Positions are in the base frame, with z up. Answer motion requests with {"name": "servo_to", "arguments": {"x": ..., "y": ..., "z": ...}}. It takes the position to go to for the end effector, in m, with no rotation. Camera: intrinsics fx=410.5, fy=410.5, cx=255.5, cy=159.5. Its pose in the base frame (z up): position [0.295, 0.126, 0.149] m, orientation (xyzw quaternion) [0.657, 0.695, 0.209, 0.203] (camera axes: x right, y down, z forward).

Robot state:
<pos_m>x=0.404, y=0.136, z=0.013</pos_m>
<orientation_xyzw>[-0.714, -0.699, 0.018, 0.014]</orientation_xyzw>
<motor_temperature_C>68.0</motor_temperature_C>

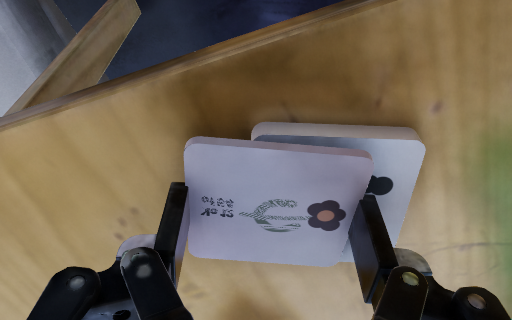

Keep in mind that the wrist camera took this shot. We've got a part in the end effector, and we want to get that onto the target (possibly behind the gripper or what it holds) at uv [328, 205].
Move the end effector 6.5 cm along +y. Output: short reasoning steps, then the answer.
Now at x=0.404, y=0.136, z=0.013
Move by x=0.000, y=0.065, z=0.000
x: 0.404 + 0.000 = 0.404
y: 0.136 + 0.065 = 0.201
z: 0.013 + 0.000 = 0.013
Final answer: {"name": "servo_to", "arguments": {"x": 0.404, "y": 0.201, "z": 0.013}}

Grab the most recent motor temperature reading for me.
68.0 C

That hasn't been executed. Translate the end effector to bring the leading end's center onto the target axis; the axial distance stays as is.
{"name": "servo_to", "arguments": {"x": 0.408, "y": 0.162, "z": 0.013}}
